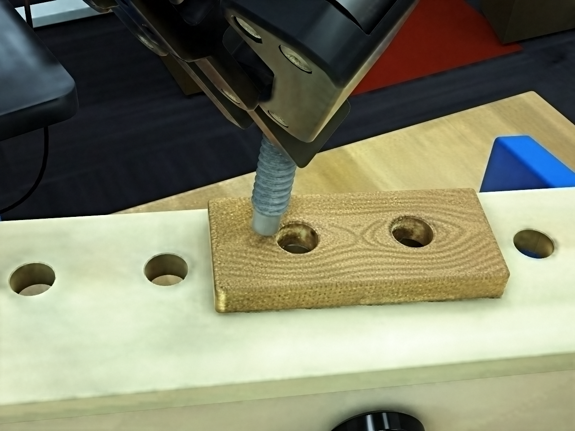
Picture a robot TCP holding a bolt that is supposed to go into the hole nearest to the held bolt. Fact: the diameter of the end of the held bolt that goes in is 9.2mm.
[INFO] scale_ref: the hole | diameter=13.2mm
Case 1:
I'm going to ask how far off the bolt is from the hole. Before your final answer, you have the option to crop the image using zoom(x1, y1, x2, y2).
zoom(190, 120, 360, 290)
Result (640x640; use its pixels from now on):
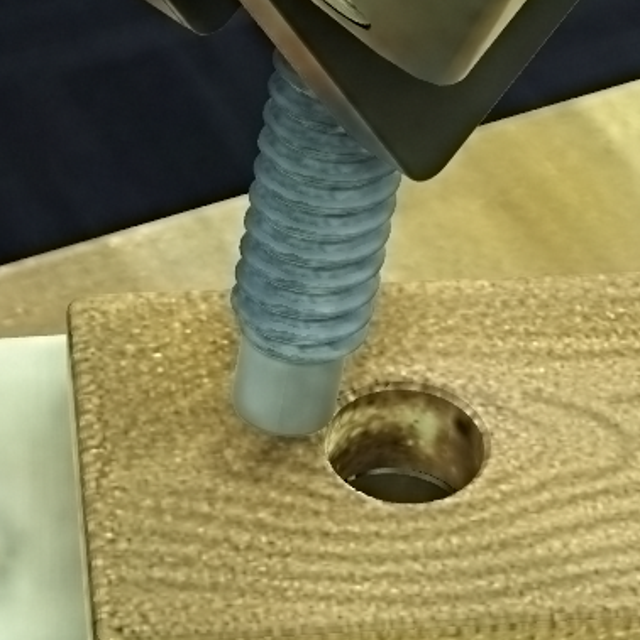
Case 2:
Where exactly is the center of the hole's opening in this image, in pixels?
(404, 441)
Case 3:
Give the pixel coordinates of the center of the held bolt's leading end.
(281, 408)
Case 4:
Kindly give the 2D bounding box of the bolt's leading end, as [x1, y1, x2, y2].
[229, 377, 333, 440]
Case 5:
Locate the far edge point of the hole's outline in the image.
(407, 385)
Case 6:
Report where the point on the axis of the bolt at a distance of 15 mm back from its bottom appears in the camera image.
(311, 254)
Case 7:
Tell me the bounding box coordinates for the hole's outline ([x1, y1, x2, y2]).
[324, 385, 484, 499]
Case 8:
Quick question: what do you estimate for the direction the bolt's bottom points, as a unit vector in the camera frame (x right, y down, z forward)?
[-0.17, 0.81, 0.57]
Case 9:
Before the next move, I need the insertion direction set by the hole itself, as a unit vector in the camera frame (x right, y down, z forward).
[-0.06, 0.72, 0.69]
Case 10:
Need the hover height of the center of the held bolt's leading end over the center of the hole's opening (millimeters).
4.7
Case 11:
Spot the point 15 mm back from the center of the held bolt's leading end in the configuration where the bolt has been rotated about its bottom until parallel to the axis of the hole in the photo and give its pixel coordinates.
(289, 270)
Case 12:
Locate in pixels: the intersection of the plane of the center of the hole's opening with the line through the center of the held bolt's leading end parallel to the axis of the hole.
(279, 449)
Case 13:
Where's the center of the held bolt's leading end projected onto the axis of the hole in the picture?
(408, 400)
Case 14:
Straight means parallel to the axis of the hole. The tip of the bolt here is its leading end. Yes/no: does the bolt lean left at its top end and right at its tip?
no
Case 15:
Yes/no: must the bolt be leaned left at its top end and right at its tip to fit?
yes
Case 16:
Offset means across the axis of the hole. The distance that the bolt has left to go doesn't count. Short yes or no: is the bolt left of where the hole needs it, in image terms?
Yes
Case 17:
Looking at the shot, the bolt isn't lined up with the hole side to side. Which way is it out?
Left
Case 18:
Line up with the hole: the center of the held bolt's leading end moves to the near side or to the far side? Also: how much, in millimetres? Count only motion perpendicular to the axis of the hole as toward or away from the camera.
2.0 mm to the far side
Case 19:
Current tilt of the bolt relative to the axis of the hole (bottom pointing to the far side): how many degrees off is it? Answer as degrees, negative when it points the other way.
-9
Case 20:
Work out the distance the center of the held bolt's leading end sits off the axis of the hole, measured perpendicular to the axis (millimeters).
10.3
